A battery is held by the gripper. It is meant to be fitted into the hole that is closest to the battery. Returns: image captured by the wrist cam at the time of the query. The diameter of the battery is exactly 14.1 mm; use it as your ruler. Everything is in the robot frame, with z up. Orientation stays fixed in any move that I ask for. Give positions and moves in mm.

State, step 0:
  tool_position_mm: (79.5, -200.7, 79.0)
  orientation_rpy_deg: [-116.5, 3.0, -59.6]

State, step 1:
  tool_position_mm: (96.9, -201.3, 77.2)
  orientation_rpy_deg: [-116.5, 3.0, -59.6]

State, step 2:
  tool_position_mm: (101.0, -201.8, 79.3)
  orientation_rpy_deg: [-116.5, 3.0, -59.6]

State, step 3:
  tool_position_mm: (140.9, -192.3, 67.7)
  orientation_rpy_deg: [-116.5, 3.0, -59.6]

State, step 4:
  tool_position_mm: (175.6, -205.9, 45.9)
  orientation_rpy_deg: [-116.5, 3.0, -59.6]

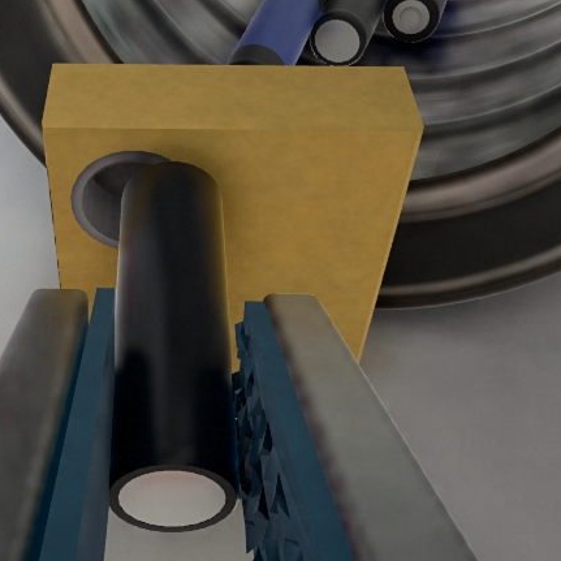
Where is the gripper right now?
(175.6, -205.9, 45.9)

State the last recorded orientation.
[-116.5, 3.0, -59.6]

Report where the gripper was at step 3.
(140.9, -192.3, 67.7)
